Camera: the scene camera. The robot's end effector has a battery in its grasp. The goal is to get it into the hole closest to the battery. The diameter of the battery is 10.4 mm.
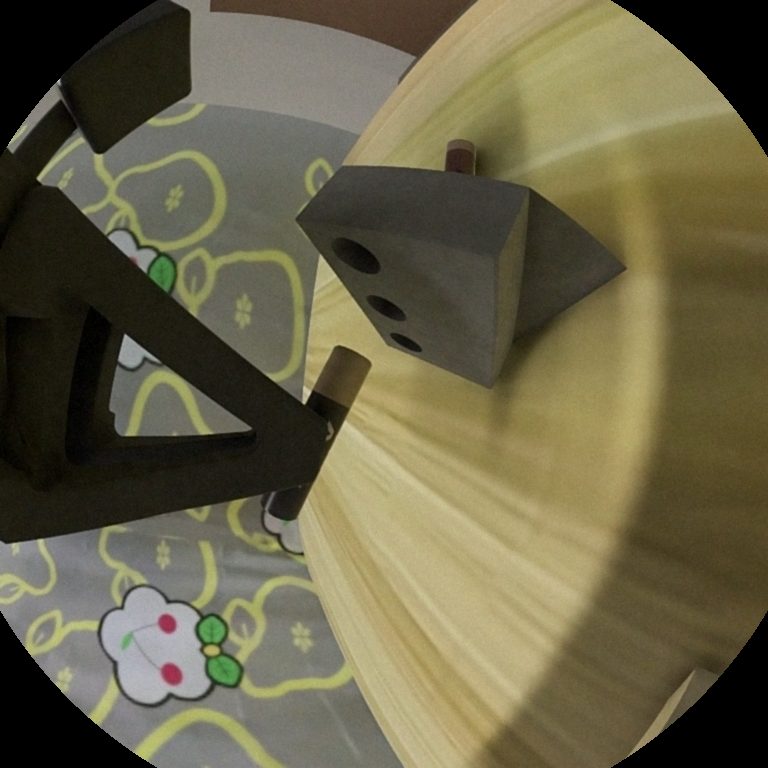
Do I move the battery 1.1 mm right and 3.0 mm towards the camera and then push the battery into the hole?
Not yet. That move goes the wrong way. Swing the battery's back end 2.5 deg left, pivoting on its leading end. Move the battery 1.1 mm right and 3.0 mm away from the camera. Then slide it straight in.

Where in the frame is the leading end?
[354, 354]

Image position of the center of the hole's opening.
[386, 308]

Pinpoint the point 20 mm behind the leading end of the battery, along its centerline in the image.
[317, 428]

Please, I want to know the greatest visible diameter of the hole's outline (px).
46

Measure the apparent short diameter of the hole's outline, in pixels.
15

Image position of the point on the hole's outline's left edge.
[366, 297]

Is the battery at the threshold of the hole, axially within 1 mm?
No

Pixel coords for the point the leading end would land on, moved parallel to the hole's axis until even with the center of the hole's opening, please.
[384, 303]

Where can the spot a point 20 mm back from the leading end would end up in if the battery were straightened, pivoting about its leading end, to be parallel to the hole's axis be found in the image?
[313, 426]

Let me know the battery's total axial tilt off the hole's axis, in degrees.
2.5
